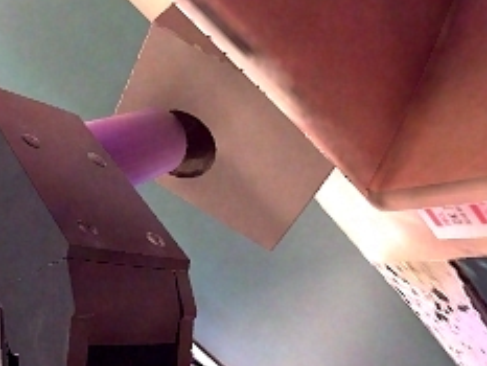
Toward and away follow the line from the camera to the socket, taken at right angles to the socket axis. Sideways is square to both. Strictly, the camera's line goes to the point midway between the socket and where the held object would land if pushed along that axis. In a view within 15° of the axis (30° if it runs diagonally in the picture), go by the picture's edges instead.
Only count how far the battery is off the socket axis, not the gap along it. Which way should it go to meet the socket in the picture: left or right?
Right
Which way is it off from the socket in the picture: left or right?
Left
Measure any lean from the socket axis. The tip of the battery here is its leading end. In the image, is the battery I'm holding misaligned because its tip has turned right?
Yes
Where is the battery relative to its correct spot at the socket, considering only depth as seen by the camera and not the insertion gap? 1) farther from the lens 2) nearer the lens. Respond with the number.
2
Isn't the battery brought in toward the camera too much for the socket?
Yes
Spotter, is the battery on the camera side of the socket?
Yes
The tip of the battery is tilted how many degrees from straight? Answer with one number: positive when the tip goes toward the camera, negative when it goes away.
-14°
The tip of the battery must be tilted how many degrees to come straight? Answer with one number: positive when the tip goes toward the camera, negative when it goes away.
+14°
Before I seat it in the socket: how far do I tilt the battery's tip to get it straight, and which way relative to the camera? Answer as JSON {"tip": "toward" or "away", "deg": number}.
{"tip": "toward", "deg": 14}
